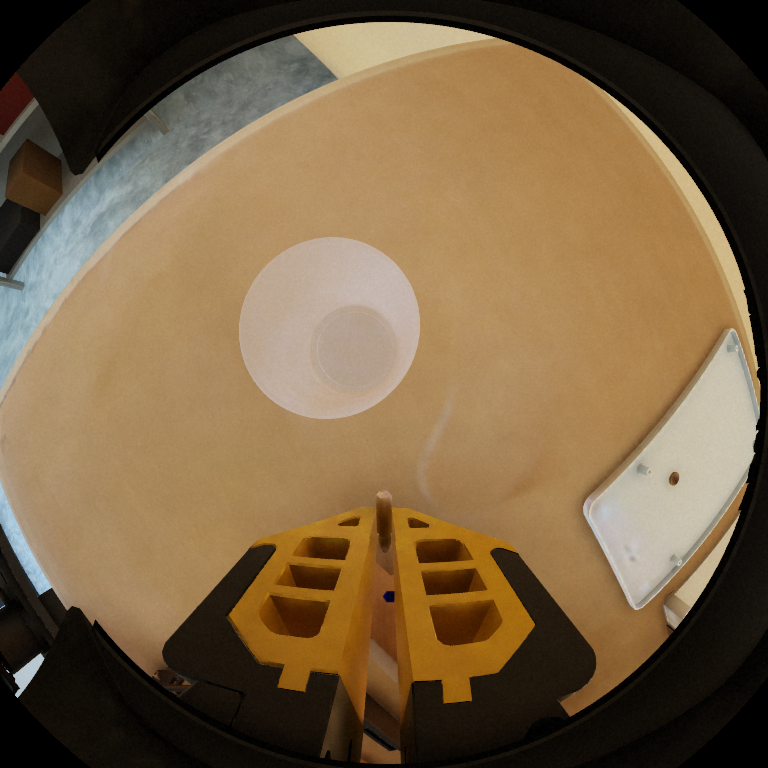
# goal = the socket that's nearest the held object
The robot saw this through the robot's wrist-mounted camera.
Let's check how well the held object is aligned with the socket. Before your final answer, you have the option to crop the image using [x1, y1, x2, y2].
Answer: [300, 450, 460, 610]
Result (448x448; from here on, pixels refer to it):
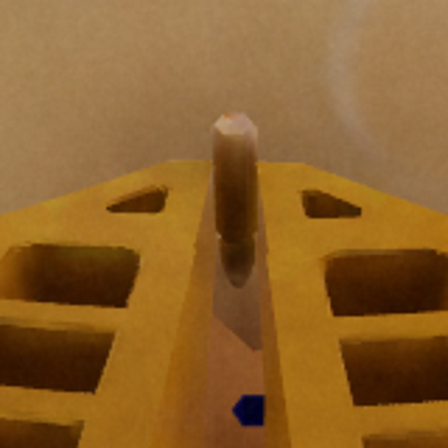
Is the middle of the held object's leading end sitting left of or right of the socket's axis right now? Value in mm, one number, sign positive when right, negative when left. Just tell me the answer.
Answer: -2.1
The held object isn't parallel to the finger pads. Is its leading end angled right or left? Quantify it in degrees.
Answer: Right, 1 deg
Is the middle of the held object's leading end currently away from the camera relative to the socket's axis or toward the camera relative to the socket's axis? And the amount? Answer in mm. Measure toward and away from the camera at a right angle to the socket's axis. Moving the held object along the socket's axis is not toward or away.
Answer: Away, 3.0 mm
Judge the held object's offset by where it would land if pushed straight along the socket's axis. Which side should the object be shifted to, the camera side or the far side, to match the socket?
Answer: The camera side, 3.0 mm.
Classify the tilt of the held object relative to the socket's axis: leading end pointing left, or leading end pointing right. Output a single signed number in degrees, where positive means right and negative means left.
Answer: 1
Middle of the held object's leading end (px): (238, 282)
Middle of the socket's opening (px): (254, 410)
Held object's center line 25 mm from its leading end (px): (233, 125)
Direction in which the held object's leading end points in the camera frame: [0.02, 0.92, 0.40]
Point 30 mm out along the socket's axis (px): (258, 270)
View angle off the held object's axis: 38 deg
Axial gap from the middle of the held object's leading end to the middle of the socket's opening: 24.0 mm
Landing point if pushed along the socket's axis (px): (238, 391)
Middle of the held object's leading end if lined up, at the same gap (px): (257, 303)
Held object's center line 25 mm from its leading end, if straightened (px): (239, 121)
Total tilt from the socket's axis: 2 deg
